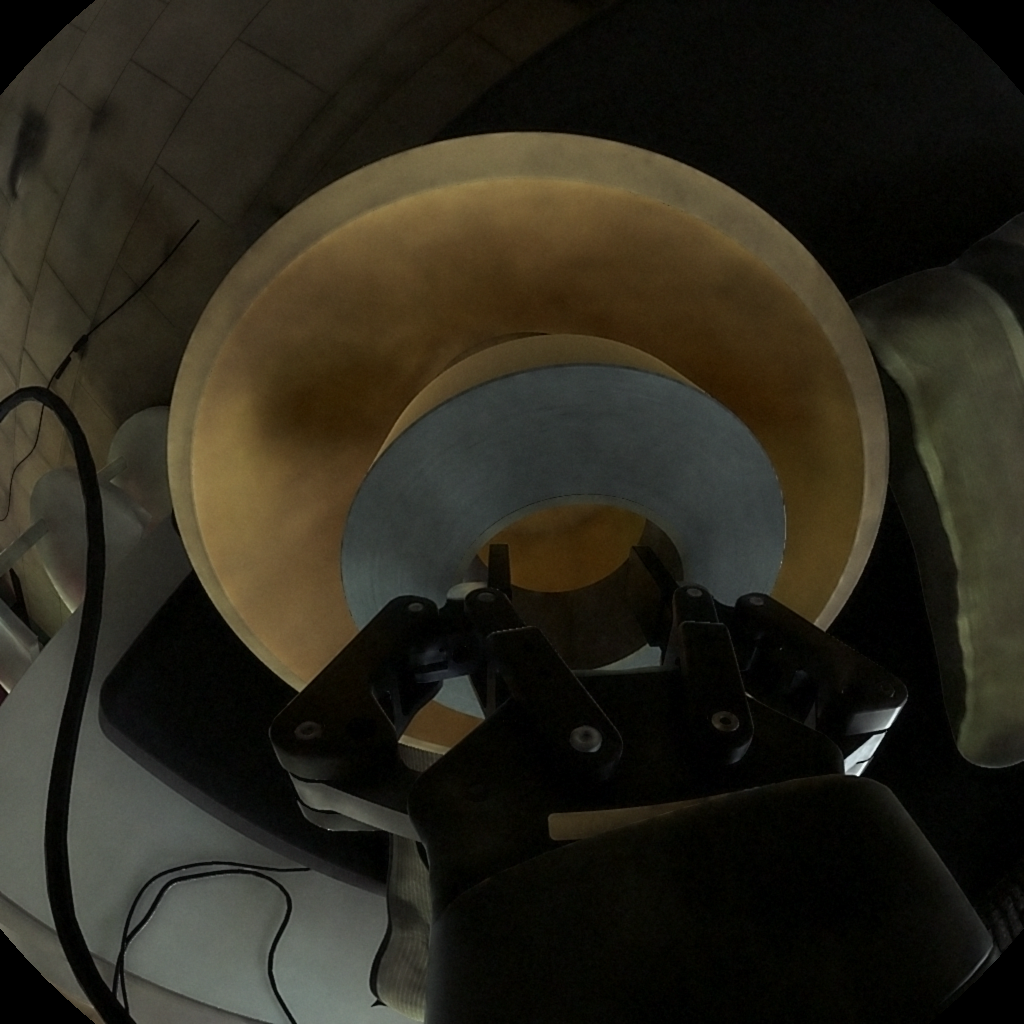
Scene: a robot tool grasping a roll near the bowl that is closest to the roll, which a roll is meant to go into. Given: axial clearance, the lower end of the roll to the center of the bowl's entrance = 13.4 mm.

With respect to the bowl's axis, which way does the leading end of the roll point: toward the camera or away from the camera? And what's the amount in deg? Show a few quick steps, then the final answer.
If it were straight, the roll would be seen about 33° from end-on
It's seen about 33° from end-on
Its rear end leans 33 - 33 = 0°
So: 0°
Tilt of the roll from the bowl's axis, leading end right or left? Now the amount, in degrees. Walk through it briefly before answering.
Leading end at (559, 523)
30 mm back along its center line: (568, 568)
If it were straight, that would be at (559, 569)
The difference has a component of 8.4 px right
At about 2.74 px/mm, that's 8.4 / 2.74 = 3.1 mm
Its rear end leans asin(3.1 / 30) = 6° that way, so its leading end points left
So: left, 6°
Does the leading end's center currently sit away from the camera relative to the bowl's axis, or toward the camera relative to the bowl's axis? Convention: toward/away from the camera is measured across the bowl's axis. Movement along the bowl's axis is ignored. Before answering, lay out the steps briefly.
Leading end at (559, 523), bowl at (531, 535)
Gap along the axis ≈ 13.4 mm
Pushed straight in, it lands at (558, 507)
Its miss has a component of 28.7 px toward the camera
Scale that way ≈ 1.85 px/mm
Offset = 28.7 / 1.85 = 15.5 mm
So: toward
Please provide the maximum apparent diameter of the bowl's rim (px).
523 px
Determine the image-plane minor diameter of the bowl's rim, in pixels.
460 px
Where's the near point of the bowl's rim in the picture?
(531, 233)
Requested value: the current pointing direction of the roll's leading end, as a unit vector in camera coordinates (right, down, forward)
[-0.03, -0.52, 0.86]
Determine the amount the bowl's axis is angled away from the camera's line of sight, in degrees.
35°
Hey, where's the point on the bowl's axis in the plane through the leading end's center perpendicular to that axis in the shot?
(530, 552)
